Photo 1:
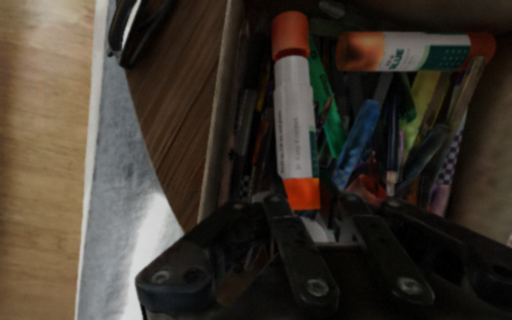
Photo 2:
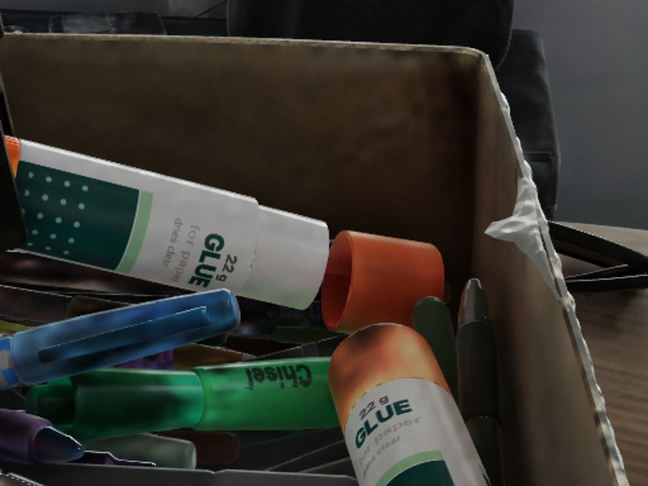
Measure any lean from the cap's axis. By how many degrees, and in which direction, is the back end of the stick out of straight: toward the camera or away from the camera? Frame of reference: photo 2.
2°, toward the camera

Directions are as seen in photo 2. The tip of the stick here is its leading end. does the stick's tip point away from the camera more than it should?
yes

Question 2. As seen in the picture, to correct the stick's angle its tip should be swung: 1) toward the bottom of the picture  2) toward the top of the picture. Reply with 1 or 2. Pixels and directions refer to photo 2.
2

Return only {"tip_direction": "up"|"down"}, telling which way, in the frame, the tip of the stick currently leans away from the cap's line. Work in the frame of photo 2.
{"tip_direction": "down"}

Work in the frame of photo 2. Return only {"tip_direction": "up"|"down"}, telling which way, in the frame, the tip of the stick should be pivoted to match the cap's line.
{"tip_direction": "up"}

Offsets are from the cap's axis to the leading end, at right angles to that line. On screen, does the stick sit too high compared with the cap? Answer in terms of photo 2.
Yes

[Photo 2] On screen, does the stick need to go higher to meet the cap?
No
